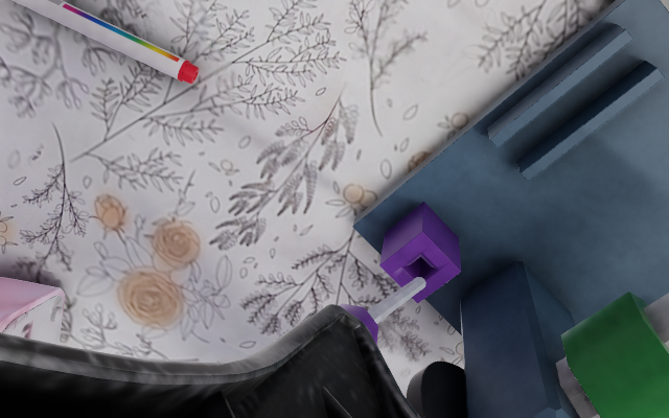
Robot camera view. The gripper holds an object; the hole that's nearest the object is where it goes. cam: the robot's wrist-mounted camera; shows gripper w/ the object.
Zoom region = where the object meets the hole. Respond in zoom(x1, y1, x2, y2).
zoom(340, 180, 510, 350)
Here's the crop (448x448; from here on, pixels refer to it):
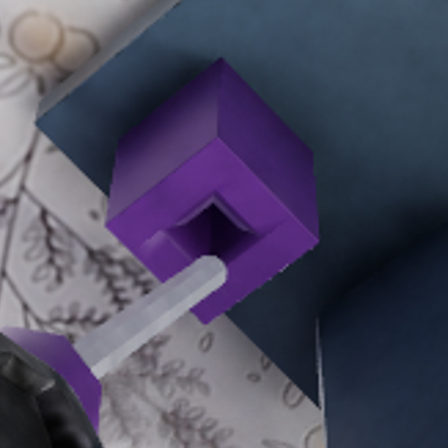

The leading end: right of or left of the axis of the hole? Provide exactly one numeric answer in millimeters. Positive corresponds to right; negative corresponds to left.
1

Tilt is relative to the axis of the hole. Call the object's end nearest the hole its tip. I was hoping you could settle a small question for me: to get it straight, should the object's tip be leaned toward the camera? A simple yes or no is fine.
Yes

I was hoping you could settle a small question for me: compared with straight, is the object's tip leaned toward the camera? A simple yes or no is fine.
No

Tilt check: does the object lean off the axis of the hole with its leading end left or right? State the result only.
right
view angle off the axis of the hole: 28.3°

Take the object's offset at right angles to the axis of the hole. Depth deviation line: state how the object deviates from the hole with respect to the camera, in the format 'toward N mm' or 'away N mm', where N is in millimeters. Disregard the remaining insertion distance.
toward 7 mm
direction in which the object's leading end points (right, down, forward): [0.36, -0.06, 0.93]
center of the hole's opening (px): [211, 234]
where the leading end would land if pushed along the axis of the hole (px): [216, 195]
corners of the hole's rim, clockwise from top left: [164, 230], [214, 192], [258, 237], [208, 274]
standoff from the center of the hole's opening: 25 mm
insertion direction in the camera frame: [0.14, -0.39, 0.91]
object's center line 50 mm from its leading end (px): [121, 335]
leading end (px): [213, 269]
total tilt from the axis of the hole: 22.7°
